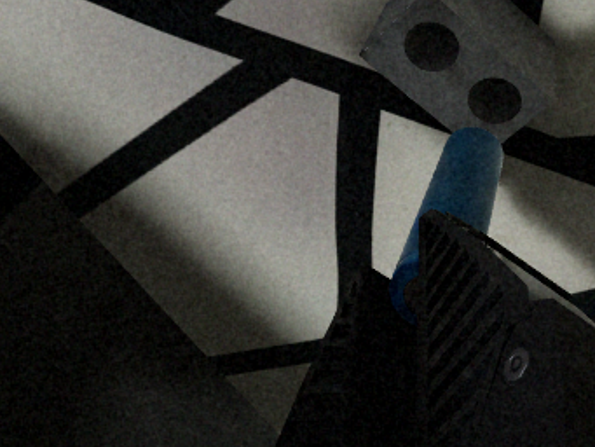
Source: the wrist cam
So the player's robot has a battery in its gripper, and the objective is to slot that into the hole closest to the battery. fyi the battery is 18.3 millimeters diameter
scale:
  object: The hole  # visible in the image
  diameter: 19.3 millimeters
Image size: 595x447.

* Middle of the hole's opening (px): [494, 101]
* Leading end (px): [473, 153]
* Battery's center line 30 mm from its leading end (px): [458, 205]
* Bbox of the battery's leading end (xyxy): [444, 125, 503, 179]
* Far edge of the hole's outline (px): [491, 123]
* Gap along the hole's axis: 3.61 cm
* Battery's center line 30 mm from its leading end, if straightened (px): [462, 221]
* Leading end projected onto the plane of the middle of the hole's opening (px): [484, 91]
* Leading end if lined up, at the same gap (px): [485, 163]
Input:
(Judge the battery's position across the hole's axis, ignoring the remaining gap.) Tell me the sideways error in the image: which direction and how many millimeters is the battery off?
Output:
Left, 4.2 mm
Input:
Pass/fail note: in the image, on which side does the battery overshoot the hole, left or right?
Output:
Left
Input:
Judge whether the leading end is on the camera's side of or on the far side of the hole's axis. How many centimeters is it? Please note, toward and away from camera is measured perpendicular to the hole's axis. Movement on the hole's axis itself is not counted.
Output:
Camera's side, 0.33 cm
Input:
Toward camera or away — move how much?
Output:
3.3 mm away from the camera.
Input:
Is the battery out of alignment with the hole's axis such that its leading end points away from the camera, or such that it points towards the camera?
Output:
Away
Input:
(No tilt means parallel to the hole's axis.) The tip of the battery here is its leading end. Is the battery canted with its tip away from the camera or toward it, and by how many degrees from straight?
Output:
Tip away from the camera, 9°
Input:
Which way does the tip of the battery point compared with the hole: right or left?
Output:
Right
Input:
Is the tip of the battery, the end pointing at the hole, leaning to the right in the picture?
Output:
Yes
